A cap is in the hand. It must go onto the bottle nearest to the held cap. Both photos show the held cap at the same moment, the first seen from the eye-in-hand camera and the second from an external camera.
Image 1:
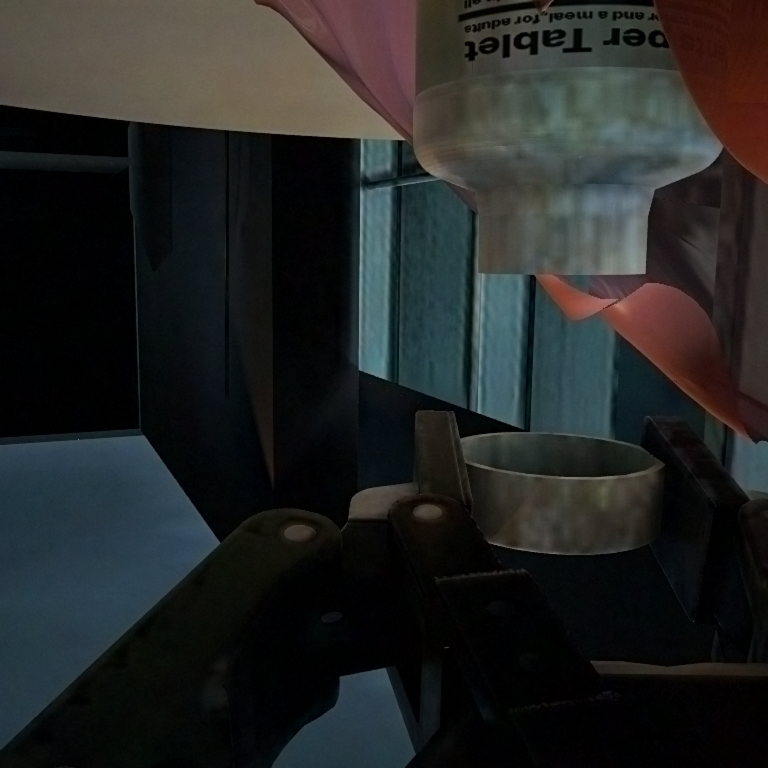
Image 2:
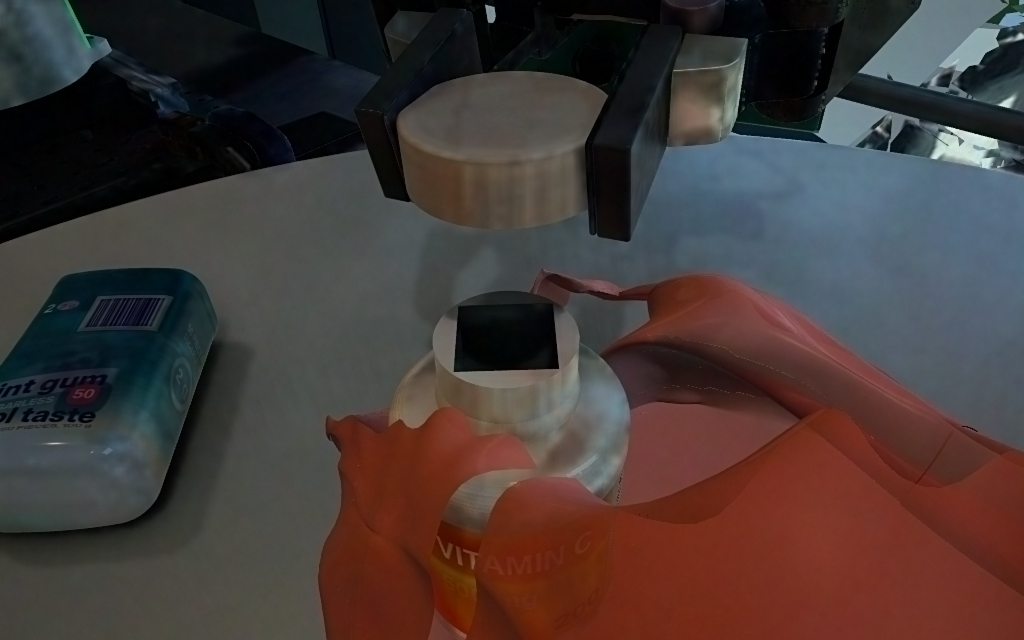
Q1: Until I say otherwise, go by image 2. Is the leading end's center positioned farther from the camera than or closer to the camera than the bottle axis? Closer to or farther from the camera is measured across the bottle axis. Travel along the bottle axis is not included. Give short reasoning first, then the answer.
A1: Image 2: leading end at x=509, y=174, bottle at x=506, y=335
Image 1: leading end at x=553, y=452, bottle at x=560, y=273
Let g be the gap along the axis, d the offset away from image 2's camera, and s the offset to the right in image 2
s ≈ 1.9 mm
In image 2 it looks 30.6 mm out along the axis: 0.75 g + 0.66 d - 0.01 s = 30.6
In image 1 it looks 32.7 mm out along the axis: 1.0 g + 0.02 d = 32.7
Solving: g = 32.5 mm, d = 9.4 mm
Answer: farther
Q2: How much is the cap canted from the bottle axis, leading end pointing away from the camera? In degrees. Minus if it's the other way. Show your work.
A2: Leading end at x=509, y=174
10 mm back along its center line: x=506, y=124
If it were straight, that would be at x=507, y=124
The difference has a component of 0.3 px farther from the camera
At about 2.36 px/mm, that's 0.3 / 2.36 = 0.1 mm
Its tail end leans asin(0.1 / 10) = 1° that way, so its leading end points closer to the camera
Answer: -1
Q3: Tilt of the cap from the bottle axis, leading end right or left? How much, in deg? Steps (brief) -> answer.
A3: Leading end at x=509, y=174
10 mm back along its center line: x=506, y=124
If it were straight, that would be at x=507, y=124
The difference has a component of 0.9 px left
At about 5.52 px/mm, that's 0.9 / 5.52 = 0.2 mm
Its tail end leans asin(0.2 / 10) = 1° that way, so its leading end points right
Answer: right, 1°
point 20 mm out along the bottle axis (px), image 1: x=557, y=378
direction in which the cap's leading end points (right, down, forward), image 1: [0.02, -0.99, -0.14]
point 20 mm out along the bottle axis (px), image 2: x=502, y=257
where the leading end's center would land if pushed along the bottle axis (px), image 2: x=513, y=307
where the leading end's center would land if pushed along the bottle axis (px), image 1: x=558, y=274
